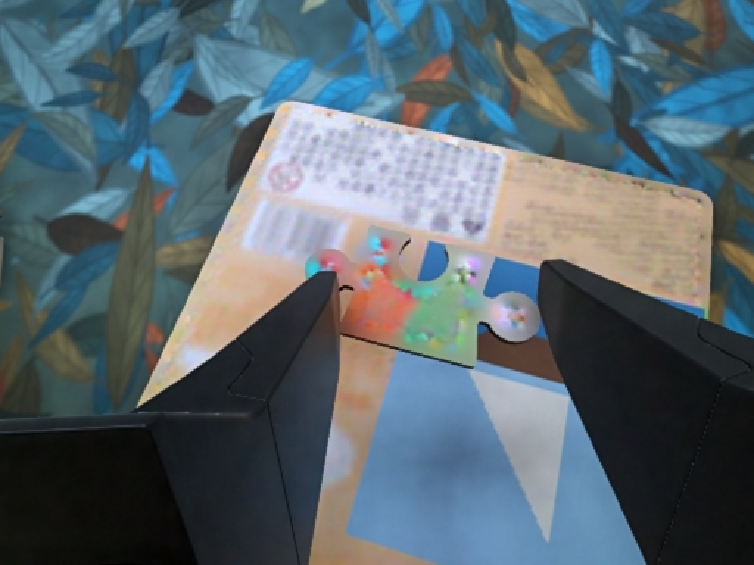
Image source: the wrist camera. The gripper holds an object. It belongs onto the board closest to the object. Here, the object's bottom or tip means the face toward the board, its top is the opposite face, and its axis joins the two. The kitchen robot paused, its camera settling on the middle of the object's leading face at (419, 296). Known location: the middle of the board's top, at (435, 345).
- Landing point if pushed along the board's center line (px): (412, 340)
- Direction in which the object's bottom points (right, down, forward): [0.01, 0.37, 0.93]
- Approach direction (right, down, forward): [0.01, 0.40, 0.91]

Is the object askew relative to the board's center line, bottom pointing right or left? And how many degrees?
0 deg
